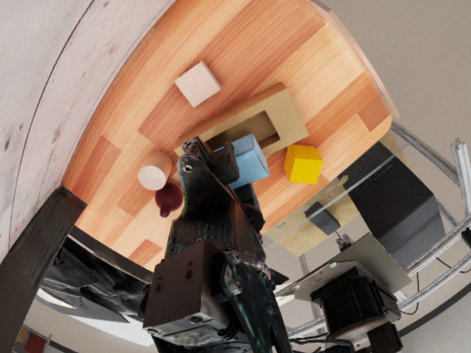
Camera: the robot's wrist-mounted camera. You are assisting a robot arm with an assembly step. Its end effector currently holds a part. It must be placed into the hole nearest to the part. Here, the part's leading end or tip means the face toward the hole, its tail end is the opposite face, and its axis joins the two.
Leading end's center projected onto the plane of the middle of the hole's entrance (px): (228, 157)
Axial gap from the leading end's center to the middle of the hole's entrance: 5 mm
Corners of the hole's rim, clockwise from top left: (200, 144), (265, 109), (280, 139), (218, 170)
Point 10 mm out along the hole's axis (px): (241, 146)
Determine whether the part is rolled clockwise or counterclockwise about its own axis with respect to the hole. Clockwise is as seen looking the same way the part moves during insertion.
Clockwise
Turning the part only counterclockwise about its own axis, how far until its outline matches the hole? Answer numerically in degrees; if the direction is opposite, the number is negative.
+2
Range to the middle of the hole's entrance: 21.5 cm
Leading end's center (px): (228, 159)
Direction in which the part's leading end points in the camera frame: [0.00, -0.55, 0.84]
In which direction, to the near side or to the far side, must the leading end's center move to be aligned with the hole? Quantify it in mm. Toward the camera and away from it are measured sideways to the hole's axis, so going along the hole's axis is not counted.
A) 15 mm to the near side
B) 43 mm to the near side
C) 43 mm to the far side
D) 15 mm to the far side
A
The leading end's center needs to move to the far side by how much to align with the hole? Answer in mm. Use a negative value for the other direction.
-15
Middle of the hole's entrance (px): (240, 141)
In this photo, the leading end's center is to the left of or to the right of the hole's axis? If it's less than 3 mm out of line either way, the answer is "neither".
Left
